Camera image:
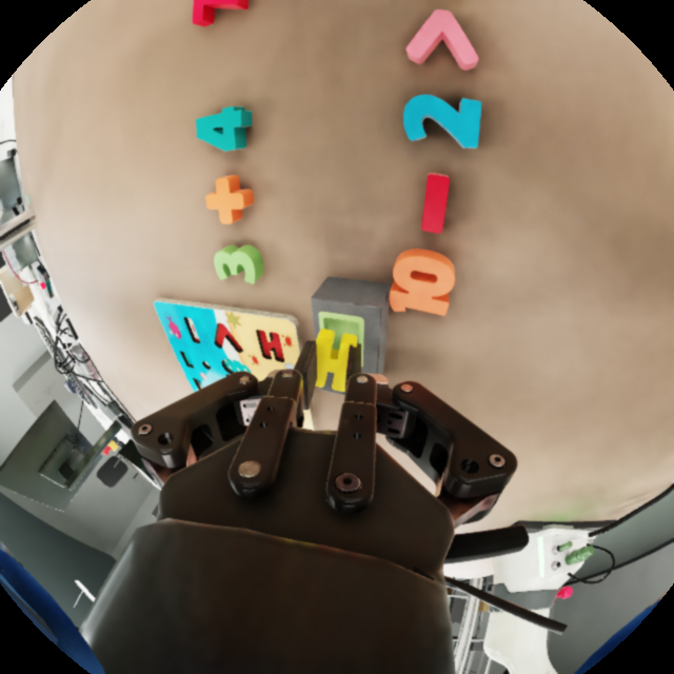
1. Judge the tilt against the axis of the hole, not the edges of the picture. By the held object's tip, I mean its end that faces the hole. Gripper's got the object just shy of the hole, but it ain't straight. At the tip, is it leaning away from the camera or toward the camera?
Away

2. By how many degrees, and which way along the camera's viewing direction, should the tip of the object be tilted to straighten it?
18° toward the camera

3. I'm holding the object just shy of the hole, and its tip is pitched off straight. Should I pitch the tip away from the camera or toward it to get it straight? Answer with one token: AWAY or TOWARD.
TOWARD

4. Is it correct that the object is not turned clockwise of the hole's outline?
No

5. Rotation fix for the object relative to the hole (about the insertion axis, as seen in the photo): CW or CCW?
CCW

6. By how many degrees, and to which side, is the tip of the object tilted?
6° to the left
